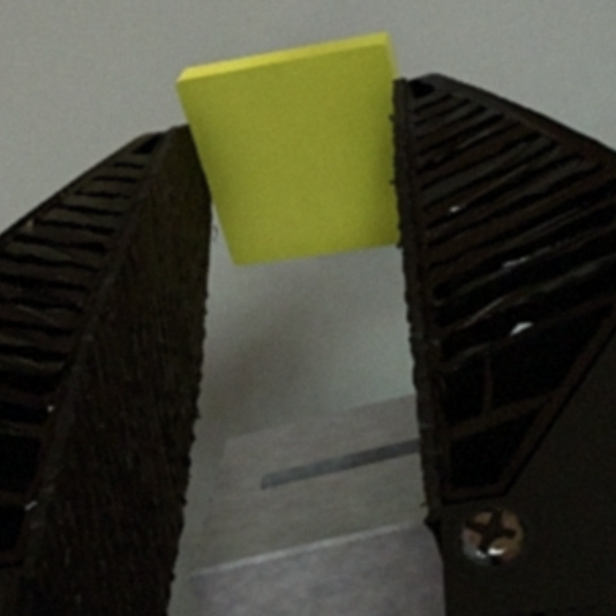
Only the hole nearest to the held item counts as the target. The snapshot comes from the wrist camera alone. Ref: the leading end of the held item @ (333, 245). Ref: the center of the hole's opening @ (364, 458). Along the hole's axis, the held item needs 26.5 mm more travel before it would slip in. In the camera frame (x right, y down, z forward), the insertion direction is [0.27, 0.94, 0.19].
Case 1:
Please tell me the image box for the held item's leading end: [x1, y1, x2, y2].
[233, 224, 436, 266]
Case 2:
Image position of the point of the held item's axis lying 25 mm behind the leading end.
(280, 59)
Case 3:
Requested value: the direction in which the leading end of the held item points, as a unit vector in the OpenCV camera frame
[0.26, 0.86, 0.44]
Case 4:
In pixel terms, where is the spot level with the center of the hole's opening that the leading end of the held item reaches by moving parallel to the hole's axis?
(388, 443)
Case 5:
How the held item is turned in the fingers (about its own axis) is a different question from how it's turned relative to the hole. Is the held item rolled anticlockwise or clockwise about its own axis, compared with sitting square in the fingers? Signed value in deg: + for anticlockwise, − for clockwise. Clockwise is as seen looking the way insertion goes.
-5.4
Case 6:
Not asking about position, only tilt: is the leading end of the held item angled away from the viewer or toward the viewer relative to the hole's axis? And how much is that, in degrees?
Away, 14.9°
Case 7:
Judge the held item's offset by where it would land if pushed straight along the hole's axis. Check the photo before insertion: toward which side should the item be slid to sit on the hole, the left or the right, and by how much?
The left, 3 mm
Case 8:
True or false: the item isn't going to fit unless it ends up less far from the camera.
True
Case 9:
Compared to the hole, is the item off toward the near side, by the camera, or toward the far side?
Toward the far side, 3 mm.
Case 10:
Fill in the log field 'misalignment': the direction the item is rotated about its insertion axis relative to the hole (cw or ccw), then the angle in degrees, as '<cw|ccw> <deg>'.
cw 12.1
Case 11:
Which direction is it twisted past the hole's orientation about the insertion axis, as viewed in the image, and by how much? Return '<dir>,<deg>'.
clockwise,12.1
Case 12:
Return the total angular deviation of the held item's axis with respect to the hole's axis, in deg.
14.9°
